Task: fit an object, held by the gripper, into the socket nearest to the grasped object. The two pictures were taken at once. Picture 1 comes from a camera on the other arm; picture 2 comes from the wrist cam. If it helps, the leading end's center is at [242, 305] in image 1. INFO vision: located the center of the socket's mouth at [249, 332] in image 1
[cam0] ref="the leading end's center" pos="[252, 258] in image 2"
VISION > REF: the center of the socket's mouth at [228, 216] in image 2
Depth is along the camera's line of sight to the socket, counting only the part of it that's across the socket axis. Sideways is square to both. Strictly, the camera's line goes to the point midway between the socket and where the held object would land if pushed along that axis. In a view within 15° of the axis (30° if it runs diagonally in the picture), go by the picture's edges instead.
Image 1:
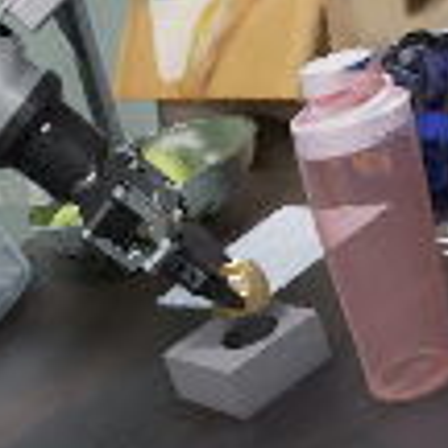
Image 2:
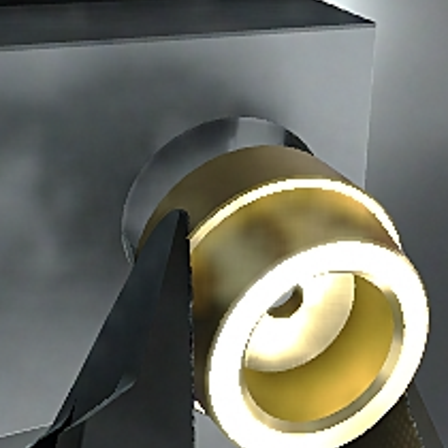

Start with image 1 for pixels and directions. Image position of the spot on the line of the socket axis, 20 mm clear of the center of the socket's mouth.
[240, 306]

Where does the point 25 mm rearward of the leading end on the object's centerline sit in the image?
[234, 271]

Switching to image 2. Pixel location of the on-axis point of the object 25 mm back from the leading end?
[319, 345]

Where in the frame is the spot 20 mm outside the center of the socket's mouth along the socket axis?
[263, 272]

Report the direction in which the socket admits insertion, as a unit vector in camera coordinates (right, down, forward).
[-0.34, -0.32, 0.89]

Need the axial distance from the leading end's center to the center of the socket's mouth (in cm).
1.92 cm

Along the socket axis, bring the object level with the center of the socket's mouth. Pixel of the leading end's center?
[220, 206]

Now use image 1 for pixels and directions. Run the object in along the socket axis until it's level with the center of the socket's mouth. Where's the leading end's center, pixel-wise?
[251, 330]

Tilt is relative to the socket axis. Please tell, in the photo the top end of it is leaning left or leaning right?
right

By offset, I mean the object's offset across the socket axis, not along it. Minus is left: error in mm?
1.4 mm

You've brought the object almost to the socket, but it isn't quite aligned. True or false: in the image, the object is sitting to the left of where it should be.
False

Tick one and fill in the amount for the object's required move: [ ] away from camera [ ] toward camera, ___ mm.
Toward camera, 2.7 mm

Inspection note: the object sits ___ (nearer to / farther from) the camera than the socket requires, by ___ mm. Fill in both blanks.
Farther from, 2.7 mm
